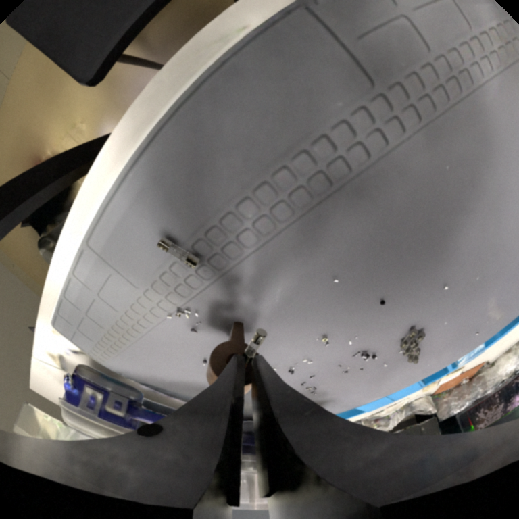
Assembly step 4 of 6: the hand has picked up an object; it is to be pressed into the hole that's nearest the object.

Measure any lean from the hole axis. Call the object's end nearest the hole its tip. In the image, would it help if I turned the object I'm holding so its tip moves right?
Yes

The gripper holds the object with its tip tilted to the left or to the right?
The tip is tilted to the left.

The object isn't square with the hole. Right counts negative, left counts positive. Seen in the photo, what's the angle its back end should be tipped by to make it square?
3°

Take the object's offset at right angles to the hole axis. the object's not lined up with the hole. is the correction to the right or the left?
to the left

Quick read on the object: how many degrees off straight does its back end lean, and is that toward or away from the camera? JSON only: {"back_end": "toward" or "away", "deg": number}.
{"back_end": "away", "deg": 12}

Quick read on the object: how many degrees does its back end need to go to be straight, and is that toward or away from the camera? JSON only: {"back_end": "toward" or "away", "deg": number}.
{"back_end": "toward", "deg": 12}

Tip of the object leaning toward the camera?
Yes

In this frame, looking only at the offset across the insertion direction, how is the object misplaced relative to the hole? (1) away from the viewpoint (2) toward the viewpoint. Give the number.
2

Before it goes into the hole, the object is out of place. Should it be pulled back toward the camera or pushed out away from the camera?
Pushed out

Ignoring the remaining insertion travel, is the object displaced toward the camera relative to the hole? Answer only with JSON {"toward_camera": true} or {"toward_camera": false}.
{"toward_camera": true}
